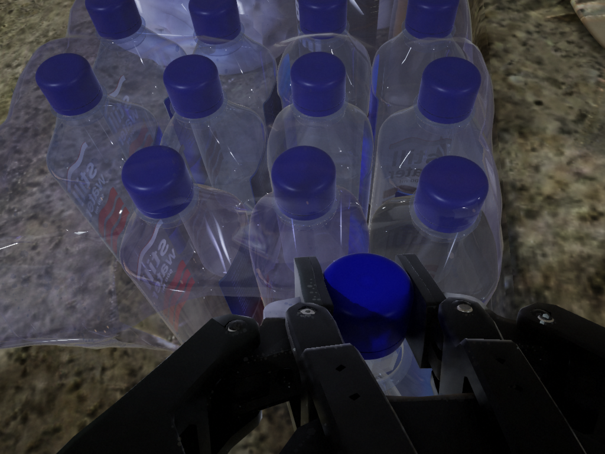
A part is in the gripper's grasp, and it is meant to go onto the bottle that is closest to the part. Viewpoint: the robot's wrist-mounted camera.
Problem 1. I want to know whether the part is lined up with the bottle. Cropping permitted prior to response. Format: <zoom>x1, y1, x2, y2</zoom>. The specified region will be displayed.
<zoom>230, 200, 410, 380</zoom>
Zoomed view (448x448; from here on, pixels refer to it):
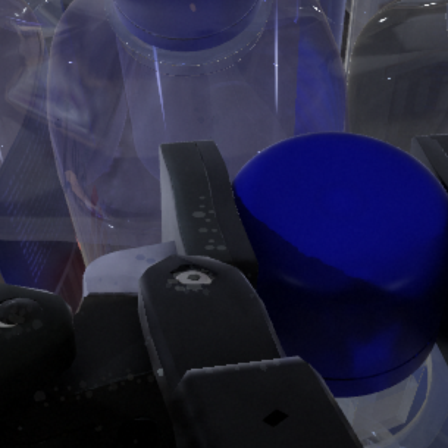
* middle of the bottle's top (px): [351, 323]
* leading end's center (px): [329, 305]
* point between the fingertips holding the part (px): [307, 205]
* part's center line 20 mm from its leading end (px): [340, 203]
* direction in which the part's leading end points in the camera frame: [0.01, 0.76, 0.65]
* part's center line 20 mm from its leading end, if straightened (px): [337, 242]
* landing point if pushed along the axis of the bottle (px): [327, 321]
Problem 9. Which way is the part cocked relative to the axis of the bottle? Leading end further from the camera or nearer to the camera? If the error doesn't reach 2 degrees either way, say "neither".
nearer
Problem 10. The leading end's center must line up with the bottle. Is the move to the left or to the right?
right
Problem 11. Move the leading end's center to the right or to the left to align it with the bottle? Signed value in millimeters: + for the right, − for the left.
3.3
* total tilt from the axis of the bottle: 16 degrees
